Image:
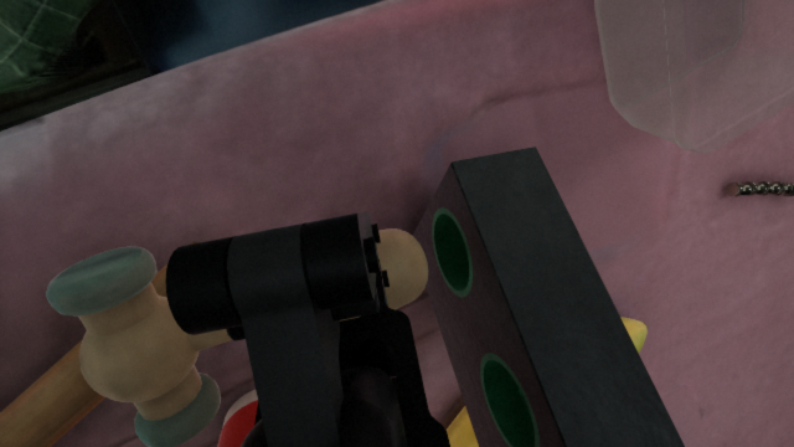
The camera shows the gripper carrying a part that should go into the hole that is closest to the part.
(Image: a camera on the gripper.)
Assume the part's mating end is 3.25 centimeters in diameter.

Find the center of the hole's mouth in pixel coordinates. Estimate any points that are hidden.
(450, 252)
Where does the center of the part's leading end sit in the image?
(423, 257)
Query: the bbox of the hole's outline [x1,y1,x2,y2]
[434, 214, 469, 291]
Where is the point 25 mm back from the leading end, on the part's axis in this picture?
(366, 275)
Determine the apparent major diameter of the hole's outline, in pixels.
80
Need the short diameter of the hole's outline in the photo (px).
30
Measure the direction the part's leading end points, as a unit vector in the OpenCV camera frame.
[0.94, -0.28, 0.21]
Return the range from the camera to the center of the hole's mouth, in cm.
17.4 cm
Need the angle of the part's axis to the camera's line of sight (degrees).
76
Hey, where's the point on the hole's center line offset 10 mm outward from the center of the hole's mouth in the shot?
(428, 257)
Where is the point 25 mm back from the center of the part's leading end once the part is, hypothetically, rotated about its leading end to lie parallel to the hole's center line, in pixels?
(366, 271)
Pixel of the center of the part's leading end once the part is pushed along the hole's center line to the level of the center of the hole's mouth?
(449, 250)
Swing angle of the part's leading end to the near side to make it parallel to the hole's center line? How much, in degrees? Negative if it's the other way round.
-3
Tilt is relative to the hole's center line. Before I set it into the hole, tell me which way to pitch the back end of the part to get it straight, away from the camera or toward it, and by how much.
Toward the camera by 3°
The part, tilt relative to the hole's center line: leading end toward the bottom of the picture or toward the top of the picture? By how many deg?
4° up
